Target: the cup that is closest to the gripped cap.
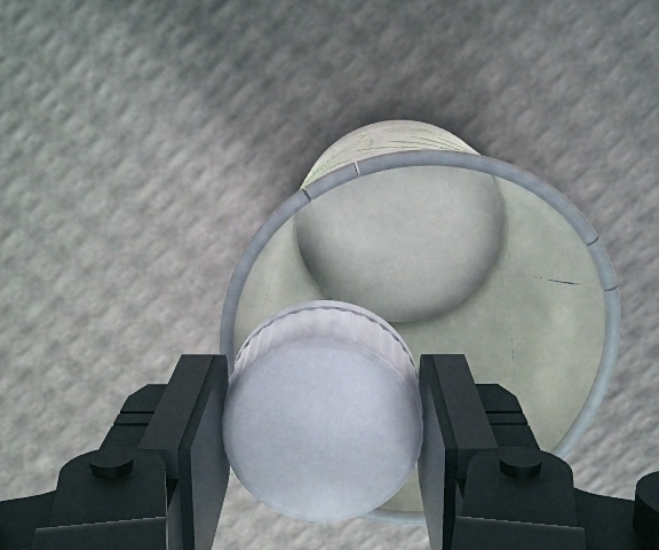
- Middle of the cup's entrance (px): (424, 353)
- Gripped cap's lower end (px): (325, 389)
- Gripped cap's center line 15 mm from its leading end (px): (322, 426)
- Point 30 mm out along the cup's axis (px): (438, 436)

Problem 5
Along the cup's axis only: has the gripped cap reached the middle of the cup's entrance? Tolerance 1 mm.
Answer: No
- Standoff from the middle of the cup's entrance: 11 mm
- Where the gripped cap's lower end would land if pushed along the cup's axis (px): (326, 362)
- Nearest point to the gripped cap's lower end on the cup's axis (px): (428, 379)

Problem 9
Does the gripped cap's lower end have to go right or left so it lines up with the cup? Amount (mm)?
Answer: Right, 18 mm

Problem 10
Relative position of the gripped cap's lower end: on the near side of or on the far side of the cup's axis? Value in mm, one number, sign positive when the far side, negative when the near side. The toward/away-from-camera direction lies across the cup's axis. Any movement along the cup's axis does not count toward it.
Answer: 1

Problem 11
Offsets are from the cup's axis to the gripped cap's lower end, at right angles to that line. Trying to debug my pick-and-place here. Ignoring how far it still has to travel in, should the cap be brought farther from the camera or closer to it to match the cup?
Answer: Closer

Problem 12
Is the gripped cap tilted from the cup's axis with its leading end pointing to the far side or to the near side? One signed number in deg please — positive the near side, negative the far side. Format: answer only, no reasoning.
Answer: -5

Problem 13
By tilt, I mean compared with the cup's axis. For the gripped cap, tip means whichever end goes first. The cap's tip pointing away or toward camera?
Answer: away
